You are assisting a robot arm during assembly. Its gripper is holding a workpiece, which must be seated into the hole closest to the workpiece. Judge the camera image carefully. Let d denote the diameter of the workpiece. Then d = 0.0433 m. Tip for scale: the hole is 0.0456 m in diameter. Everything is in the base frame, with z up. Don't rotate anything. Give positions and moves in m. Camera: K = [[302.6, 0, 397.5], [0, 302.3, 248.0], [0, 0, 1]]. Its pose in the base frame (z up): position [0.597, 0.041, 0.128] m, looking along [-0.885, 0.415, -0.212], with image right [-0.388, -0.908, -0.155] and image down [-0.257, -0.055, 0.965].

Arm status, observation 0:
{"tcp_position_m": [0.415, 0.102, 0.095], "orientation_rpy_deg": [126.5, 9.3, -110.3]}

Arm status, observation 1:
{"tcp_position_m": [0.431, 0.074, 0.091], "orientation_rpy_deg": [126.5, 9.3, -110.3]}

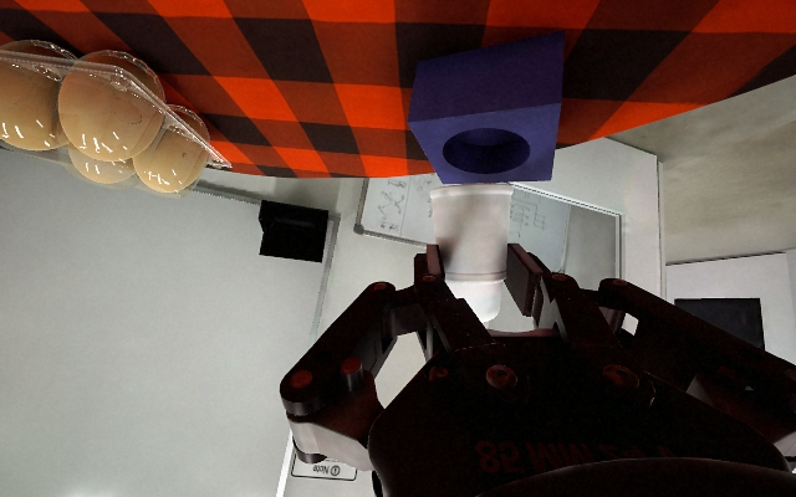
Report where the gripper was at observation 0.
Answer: [0.415, 0.102, 0.095]
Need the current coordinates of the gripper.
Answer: [0.431, 0.074, 0.091]
